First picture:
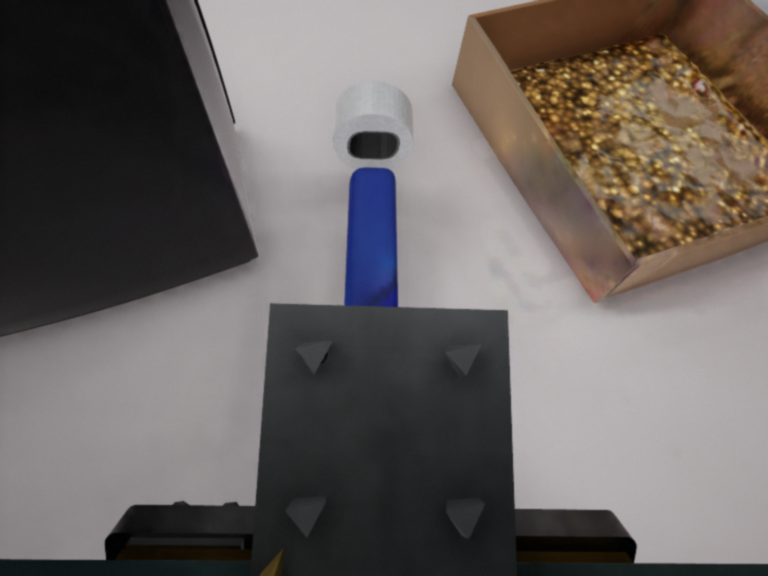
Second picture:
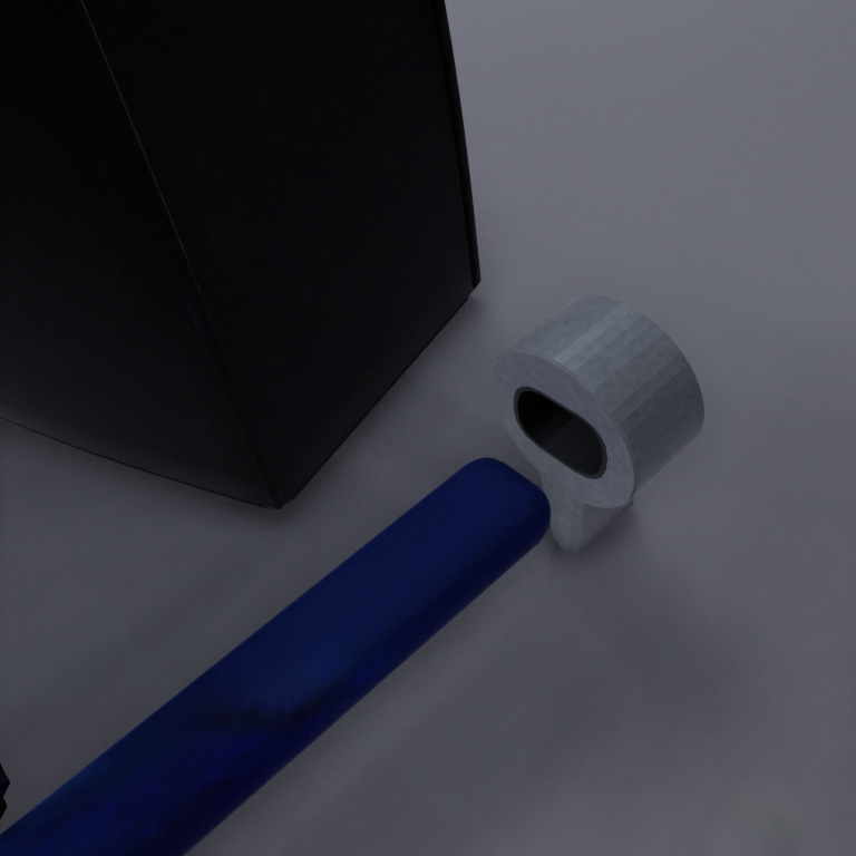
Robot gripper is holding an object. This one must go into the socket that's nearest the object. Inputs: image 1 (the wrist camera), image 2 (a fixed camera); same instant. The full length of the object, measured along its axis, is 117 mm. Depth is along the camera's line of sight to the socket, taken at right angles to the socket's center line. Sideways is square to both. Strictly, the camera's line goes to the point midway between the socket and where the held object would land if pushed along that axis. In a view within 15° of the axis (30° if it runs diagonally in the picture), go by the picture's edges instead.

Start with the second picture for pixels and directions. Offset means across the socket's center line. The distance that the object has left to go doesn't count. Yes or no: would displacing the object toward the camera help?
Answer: Yes

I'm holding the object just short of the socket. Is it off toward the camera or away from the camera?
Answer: It's off away from the camera.

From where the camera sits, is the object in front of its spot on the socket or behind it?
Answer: behind

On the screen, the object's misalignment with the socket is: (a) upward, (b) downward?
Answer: (b) downward

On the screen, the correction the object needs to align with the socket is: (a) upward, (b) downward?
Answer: (a) upward
